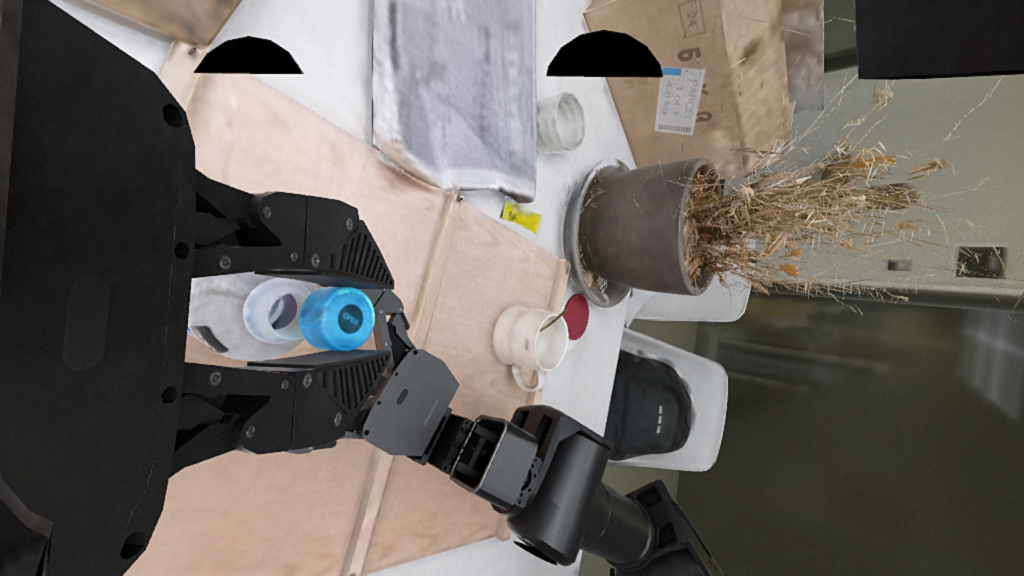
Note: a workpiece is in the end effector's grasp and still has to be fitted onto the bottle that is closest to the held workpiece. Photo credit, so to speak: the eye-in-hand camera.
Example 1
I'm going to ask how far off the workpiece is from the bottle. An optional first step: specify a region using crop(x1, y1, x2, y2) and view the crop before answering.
crop(180, 230, 370, 420)
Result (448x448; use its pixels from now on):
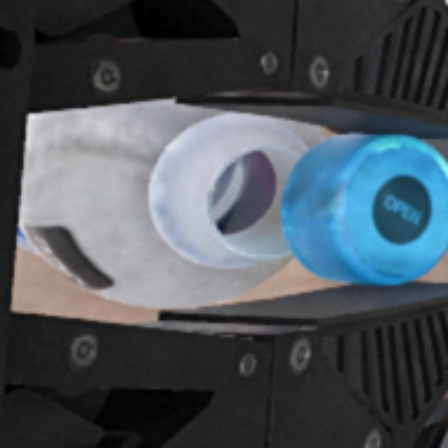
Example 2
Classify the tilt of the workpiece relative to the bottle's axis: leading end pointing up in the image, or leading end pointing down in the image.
Down
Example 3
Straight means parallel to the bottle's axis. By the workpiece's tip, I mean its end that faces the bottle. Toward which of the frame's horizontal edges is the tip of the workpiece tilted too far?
Toward the bottom edge
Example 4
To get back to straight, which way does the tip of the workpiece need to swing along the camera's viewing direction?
Away from the camera
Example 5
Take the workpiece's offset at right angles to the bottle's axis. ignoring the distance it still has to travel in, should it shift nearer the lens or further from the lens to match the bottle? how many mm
nearer the lens, 12.7 mm
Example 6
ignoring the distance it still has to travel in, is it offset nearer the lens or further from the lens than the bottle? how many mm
further from the lens, 12.7 mm
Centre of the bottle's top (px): [269, 200]
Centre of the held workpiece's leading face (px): [349, 207]
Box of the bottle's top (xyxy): [202, 140, 330, 261]
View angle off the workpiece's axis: 35°
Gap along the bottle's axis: 7.6 mm
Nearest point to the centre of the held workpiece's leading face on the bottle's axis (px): [285, 205]
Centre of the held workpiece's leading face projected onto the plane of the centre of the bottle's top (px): [333, 202]
